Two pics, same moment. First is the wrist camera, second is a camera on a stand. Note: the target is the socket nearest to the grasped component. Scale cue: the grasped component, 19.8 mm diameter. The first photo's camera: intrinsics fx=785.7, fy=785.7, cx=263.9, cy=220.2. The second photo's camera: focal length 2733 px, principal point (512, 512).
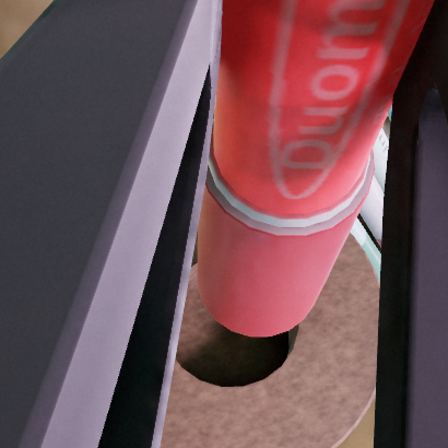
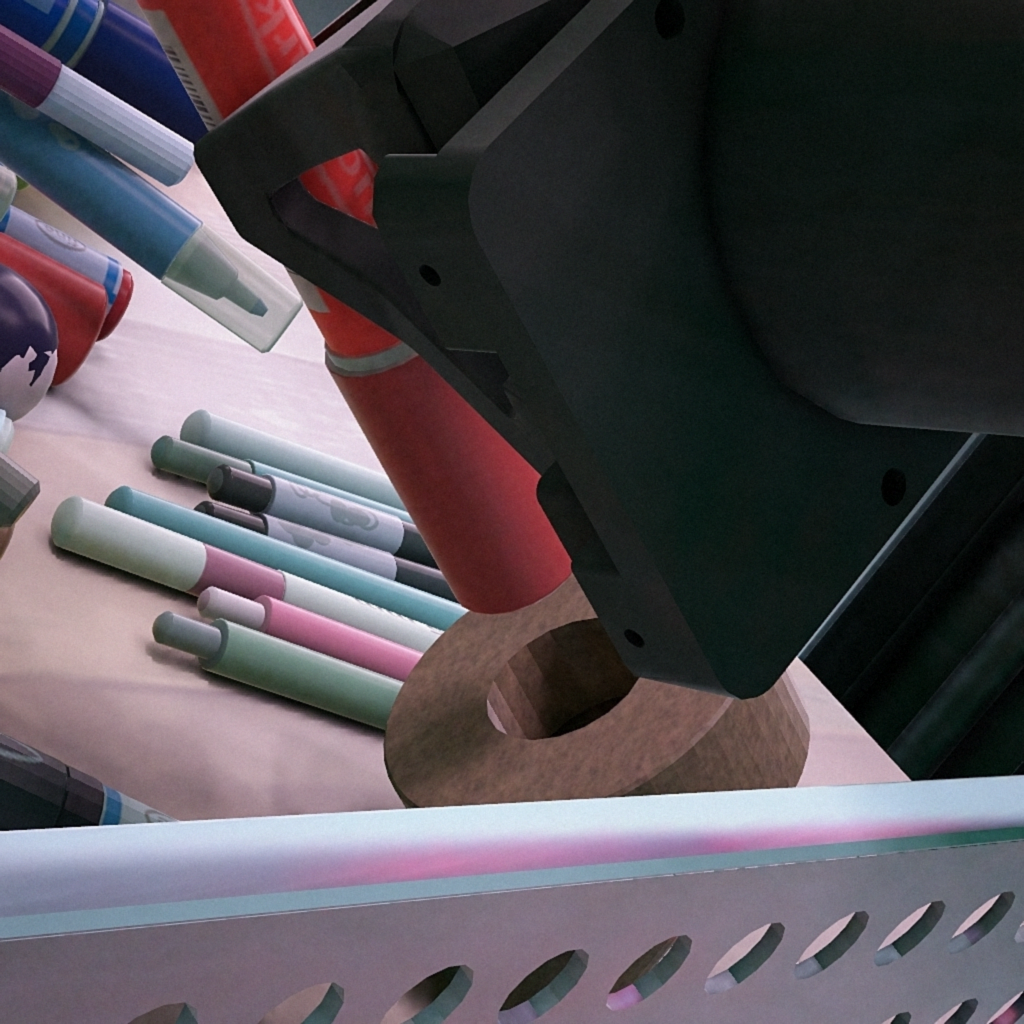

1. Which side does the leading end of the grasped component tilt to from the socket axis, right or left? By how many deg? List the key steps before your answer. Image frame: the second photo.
Leading end at (521, 570)
50 mm back along its center line: (370, 290)
If it were straight, that would be at (368, 290)
The difference has a component of 1.4 px right
At about 7.64 px/mm, that's 1.4 / 7.64 = 0.2 mm
Its rear end leans asin(0.2 / 50) = 0° that way
Answer: 0°
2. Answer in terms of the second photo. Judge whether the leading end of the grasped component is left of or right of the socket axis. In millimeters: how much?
1.7 mm right
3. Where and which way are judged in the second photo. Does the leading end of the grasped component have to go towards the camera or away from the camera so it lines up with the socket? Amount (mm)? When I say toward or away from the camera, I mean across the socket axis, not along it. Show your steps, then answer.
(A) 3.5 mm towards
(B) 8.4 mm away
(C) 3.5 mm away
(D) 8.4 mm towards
The second photo: leading end at (521, 570), socket at (566, 677)
The first photo: leading end at (258, 278), socket at (231, 318)
Let g be the gap along the axis, d the offset away from the second photo's camera, and s the offset to the right in the second photo
s ≈ 1.7 mm
In the second photo it looks 16.2 mm out along the axis: 0.81 g + 0.58 d = 16.2
In the first photo it looks 7.0 mm out along the axis: 0.28 g + 0.83 d - 0.48 s = 7.0
Solving: g = 17.5 mm, d = 3.5 mm
Answer: A
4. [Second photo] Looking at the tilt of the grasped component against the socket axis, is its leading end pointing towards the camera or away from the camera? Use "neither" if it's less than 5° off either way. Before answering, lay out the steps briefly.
Leading end at (521, 570)
50 mm back along its center line: (370, 290)
If it were straight, that would be at (368, 290)
The difference has a component of 1.4 px towards the camera
At about 3.43 px/mm, that's 1.4 / 3.43 = 0.4 mm
Its rear end leans asin(0.4 / 50) = 0° that way
Answer: neither
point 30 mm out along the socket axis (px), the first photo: (240, 261)
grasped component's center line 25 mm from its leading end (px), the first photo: (272, 219)
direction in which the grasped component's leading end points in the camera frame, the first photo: [-0.08, 0.39, 0.92]
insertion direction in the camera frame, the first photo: [-0.08, 0.40, 0.91]
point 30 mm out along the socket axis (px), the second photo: (480, 521)
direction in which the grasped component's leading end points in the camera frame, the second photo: [0.40, 0.74, 0.54]
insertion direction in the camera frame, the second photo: [0.40, 0.75, 0.53]
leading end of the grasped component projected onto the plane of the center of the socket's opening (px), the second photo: (569, 659)
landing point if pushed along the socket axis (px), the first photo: (250, 309)
